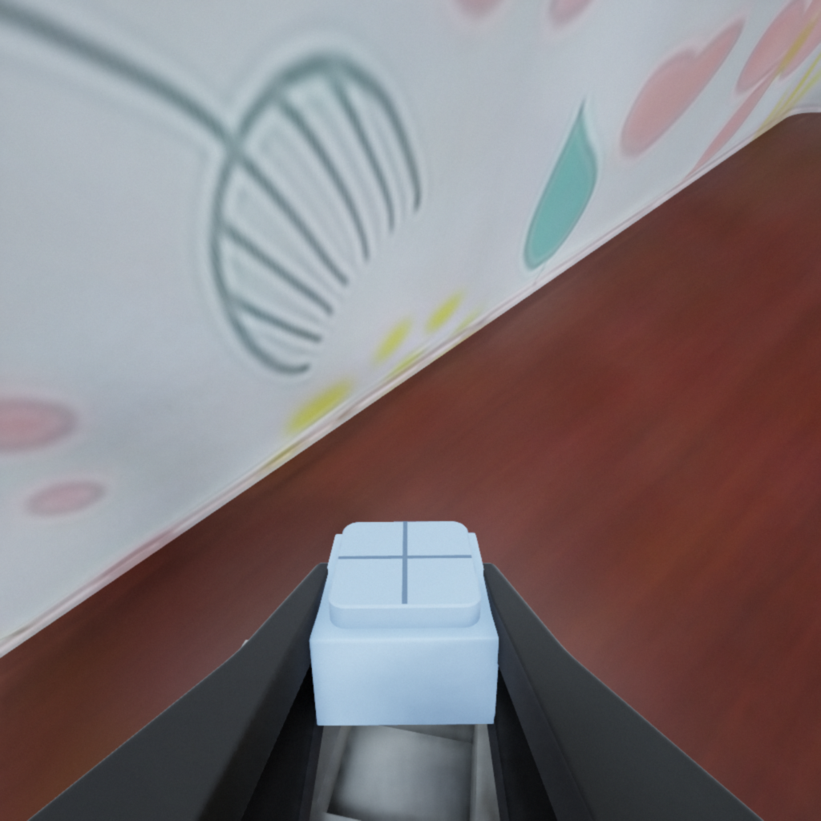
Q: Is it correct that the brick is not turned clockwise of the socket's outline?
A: Yes
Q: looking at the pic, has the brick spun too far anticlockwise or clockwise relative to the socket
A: anticlockwise
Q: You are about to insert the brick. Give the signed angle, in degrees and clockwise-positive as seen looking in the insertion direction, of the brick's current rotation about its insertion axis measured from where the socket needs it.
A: -9°
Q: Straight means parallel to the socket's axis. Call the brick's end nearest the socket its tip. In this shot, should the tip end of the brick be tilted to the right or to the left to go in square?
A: It should be tilted to the left.
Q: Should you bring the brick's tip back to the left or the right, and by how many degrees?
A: The left, 4°
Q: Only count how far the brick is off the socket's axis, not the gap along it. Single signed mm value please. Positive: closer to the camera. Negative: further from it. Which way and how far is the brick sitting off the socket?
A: 2
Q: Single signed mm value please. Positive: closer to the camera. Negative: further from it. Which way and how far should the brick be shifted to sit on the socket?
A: -2
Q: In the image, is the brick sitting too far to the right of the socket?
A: No
